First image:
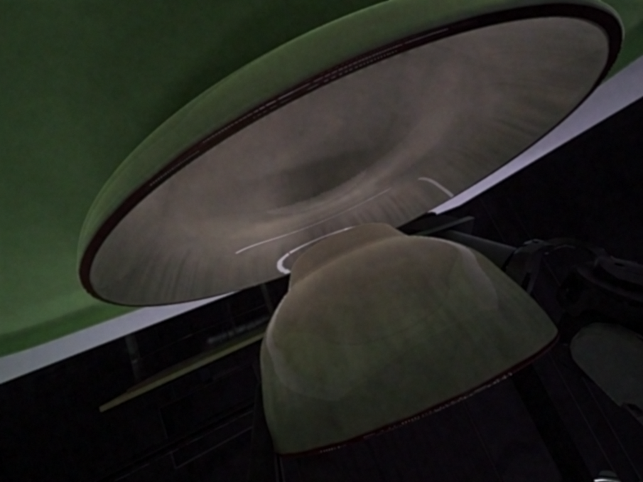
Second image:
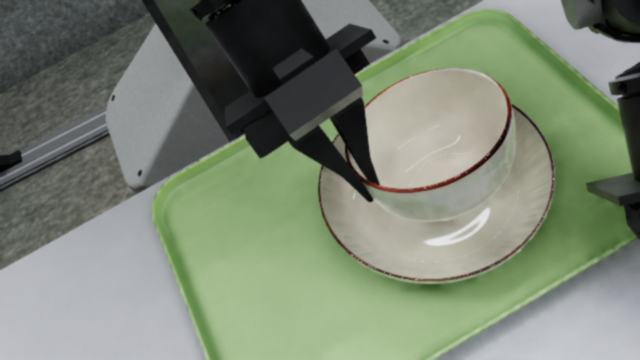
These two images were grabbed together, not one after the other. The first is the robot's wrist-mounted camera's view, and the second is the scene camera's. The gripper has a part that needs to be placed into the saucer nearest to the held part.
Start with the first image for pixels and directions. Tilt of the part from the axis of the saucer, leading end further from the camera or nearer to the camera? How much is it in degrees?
14° further

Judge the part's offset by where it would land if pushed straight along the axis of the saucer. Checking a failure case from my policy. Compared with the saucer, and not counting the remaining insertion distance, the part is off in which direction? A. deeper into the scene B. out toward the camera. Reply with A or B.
A

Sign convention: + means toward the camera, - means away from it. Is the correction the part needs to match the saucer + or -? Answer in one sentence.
The correction is +.

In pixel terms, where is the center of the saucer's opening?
(347, 225)

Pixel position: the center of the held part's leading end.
(342, 254)

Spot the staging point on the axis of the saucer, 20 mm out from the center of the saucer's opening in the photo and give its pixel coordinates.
(366, 267)

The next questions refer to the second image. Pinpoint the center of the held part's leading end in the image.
(450, 189)

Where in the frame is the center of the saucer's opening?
(430, 173)

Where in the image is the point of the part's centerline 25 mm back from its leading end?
(441, 167)

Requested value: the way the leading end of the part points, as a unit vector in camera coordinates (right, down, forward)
[0.40, 0.64, 0.66]

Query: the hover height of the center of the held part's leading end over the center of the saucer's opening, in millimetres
8.1

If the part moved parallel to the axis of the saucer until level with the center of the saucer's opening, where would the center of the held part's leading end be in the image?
(451, 195)

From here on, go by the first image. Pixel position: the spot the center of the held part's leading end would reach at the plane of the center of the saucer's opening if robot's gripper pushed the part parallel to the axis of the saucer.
(336, 240)

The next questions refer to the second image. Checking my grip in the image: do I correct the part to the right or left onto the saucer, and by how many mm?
Left, 12.4 mm

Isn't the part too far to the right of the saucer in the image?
Yes
